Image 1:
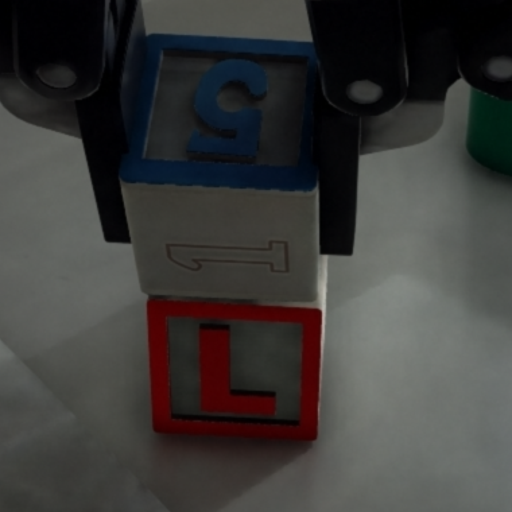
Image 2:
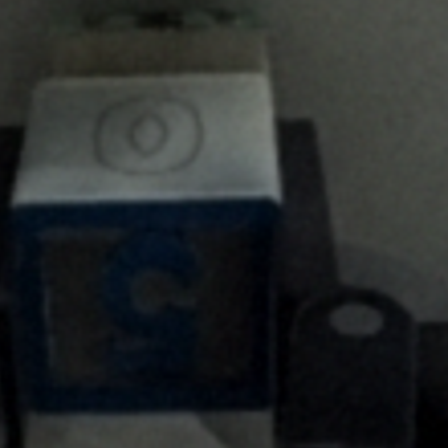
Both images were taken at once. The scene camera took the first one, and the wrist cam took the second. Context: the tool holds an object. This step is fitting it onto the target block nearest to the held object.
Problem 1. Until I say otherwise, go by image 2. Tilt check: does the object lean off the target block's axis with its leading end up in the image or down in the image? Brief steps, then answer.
Leading end at (155, 178)
20 mm back along its center line: (152, 268)
If it were straight, that would be at (151, 209)
The difference has a component of 61.2 px down in the image
At about 8.41 px/mm, that's 61.2 / 8.41 = 7.3 mm
Its tail end leans asin(7.3 / 20) = 21° that way, so its leading end points up in the image
Answer: Up
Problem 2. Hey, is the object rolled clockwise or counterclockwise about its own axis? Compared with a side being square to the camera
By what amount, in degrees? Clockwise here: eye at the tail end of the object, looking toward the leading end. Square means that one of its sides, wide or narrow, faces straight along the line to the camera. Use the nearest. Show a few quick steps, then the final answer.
Across its leading end, its midline runs from (42, 180) to (269, 175)
Square to the camera, that would run from (41, 174) to (269, 182)
So it's rolled about 4° counterclockwise
Answer: Counterclockwise, 4°
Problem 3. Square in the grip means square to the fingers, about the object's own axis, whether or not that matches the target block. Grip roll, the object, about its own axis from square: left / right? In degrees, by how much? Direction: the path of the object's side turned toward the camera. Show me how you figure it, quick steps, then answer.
Across its leading end, its midline runs from (42, 180) to (269, 175)
Square in the fingers, that would run from (42, 180) to (269, 175)
So it's rolled about 0°
Answer: 0°
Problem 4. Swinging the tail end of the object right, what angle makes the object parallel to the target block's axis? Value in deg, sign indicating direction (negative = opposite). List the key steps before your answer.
Leading end at (155, 178)
20 mm back along its center line: (152, 268)
If it were straight, that would be at (151, 209)
The difference has a component of 1.0 px right
At about 8.62 px/mm, that's 1.0 / 8.62 = 0.1 mm
Its tail end leans asin(0.1 / 20) = 0° that way
Answer: 0
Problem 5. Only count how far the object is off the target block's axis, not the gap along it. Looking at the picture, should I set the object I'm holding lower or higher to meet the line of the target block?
higher
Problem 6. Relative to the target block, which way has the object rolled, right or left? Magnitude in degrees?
Right, 1°
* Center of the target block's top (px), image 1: (242, 254)
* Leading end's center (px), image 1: (237, 225)
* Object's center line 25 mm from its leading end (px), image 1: (229, 130)
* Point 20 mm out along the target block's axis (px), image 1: (242, 154)
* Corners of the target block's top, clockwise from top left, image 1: (169, 204), (330, 212), (323, 308), (145, 299)
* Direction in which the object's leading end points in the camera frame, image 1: [-0.05, 0.56, 0.82]
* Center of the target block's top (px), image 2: (160, 142)
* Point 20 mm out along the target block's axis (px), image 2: (157, 168)
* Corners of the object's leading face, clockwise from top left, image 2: (33, 78), (269, 72), (268, 270), (50, 274)
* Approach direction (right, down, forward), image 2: [0.09, -0.18, 0.98]
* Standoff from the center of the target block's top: 8.0 mm
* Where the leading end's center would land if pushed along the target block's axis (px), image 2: (156, 167)
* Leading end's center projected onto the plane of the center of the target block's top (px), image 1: (237, 264)
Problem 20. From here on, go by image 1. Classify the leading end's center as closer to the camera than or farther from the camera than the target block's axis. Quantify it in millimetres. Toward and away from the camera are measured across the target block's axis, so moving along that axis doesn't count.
Closer, 3.3 mm
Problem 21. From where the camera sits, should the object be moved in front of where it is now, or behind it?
behind
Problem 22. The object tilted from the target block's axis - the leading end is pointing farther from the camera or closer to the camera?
Farther
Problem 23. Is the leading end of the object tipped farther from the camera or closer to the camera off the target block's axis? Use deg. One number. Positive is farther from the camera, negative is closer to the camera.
21
